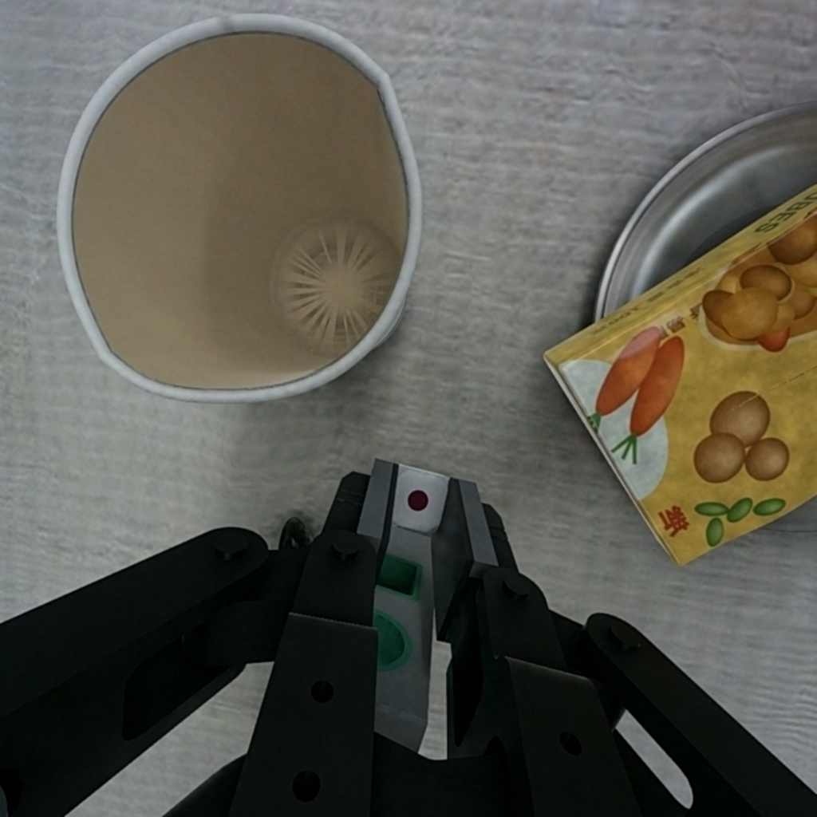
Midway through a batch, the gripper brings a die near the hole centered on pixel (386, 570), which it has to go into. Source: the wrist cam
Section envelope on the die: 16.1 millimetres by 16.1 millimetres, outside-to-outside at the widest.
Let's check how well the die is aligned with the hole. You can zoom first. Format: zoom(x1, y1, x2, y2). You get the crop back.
zoom(270, 400, 540, 670)
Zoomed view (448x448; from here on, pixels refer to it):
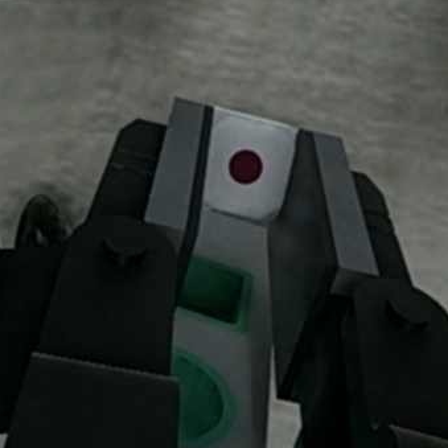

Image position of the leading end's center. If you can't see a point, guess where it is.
[228, 206]

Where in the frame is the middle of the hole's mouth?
[193, 283]

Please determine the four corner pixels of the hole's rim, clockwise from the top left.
[156, 246], [244, 275], [236, 326], [135, 292]

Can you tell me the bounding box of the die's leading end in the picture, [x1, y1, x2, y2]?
[182, 188, 280, 226]

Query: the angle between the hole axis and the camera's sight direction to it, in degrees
62

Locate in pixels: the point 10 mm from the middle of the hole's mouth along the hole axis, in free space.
[207, 237]

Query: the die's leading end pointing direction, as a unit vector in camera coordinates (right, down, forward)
[-0.25, 0.96, -0.10]

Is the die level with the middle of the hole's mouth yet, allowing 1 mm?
no

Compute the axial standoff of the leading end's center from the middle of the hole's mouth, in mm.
22.0

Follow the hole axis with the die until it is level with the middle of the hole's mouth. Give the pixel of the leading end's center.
[193, 318]

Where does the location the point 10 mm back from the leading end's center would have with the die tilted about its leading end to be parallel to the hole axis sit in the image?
[245, 153]

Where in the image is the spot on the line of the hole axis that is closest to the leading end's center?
[225, 180]

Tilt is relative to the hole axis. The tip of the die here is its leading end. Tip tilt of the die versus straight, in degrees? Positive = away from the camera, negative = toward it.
-13°

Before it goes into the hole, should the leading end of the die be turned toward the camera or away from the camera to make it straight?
away

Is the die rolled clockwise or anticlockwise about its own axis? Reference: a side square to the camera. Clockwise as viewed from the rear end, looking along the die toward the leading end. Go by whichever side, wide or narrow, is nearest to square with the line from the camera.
anticlockwise

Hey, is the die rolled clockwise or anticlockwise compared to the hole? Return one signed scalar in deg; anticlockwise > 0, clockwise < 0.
8

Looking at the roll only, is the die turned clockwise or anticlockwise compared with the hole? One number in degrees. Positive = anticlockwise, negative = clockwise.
8

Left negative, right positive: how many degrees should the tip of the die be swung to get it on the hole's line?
-3°

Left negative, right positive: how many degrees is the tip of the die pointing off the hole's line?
3°

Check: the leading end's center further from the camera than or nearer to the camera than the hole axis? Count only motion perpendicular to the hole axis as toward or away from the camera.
nearer

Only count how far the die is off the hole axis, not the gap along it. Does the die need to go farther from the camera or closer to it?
Farther from the camera, by 11.7 mm.
